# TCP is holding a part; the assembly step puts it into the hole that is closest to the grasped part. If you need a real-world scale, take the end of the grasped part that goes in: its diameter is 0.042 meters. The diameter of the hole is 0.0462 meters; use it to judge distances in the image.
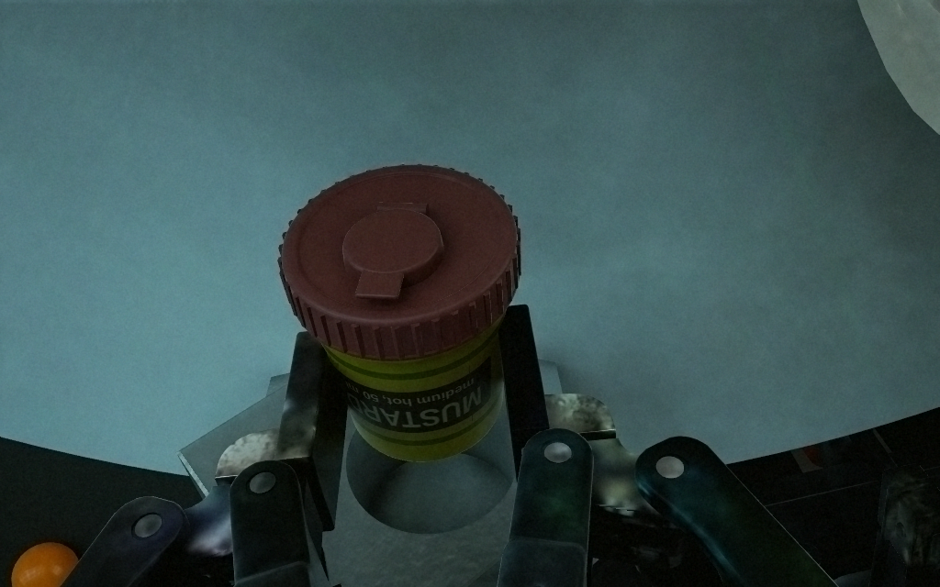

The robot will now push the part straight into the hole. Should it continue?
Yes. It's lined up and straight, so guide it straight in.

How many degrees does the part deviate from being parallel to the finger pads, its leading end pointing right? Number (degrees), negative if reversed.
-1

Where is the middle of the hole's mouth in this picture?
(432, 454)

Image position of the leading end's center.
(427, 398)

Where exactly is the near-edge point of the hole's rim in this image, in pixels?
(444, 532)

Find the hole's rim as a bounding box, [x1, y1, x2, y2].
[346, 385, 518, 533]

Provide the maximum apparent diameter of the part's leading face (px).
153

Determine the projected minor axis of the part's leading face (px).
122

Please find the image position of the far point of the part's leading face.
(417, 341)

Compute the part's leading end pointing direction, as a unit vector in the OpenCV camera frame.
[0.07, 0.69, 0.72]

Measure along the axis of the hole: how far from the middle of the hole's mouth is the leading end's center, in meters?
0.0236 m

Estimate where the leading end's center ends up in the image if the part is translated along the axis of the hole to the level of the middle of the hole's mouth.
(435, 451)

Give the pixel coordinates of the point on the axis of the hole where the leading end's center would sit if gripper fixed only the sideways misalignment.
(423, 401)
